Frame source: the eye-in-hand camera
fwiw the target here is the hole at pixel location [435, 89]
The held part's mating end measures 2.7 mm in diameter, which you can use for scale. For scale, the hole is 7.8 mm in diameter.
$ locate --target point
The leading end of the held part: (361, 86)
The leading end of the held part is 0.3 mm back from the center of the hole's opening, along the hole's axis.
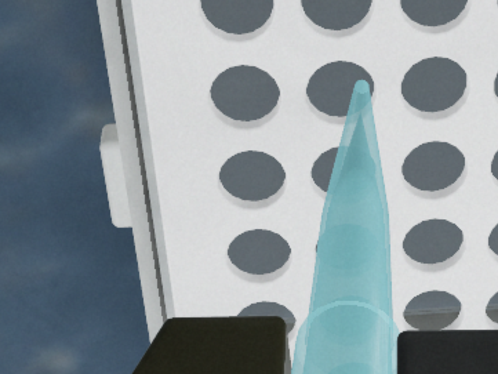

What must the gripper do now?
Swing the held part's back end 5 degrees right and 6 degrees away from the camera, pivoting on its leading end. Shift the held part 8 mm right and 2 mm away from the camera. Then push it straight in.
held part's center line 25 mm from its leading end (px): (356, 185)
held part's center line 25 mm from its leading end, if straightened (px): (383, 204)
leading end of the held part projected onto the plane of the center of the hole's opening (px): (361, 85)
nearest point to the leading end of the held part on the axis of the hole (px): (435, 90)
